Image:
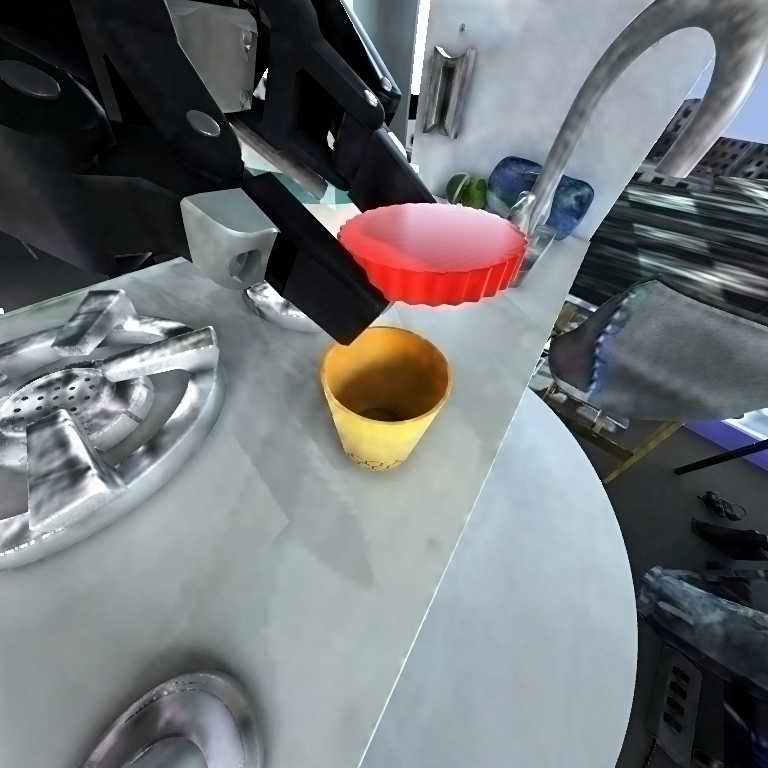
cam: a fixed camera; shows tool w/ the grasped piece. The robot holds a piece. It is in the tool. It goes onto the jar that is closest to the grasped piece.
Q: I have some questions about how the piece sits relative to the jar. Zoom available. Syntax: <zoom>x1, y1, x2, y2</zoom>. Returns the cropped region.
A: <zoom>300, 100, 620, 420</zoom>
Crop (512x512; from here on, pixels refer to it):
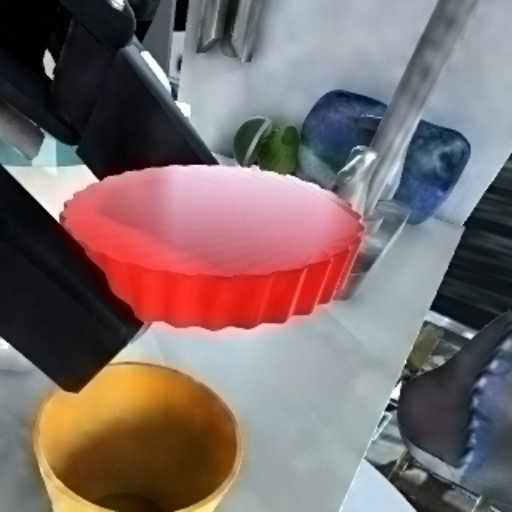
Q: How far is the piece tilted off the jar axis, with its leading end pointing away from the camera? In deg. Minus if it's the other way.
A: -0.8
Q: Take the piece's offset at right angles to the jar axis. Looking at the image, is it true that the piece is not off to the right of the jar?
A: No
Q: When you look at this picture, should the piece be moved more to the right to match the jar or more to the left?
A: left
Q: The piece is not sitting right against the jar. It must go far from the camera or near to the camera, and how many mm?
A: Near to the camera, by 18.3 mm.
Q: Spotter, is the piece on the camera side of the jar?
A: No
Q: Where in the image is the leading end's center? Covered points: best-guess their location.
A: (201, 254)
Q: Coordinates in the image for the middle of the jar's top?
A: (139, 427)
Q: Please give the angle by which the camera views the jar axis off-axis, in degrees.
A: 42.1
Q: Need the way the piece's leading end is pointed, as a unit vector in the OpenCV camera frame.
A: [0.01, 0.64, 0.77]
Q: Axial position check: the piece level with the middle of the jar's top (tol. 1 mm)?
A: No
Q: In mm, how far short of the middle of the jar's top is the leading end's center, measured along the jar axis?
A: 29.3 mm
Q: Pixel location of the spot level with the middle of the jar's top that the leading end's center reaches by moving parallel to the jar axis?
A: (176, 377)
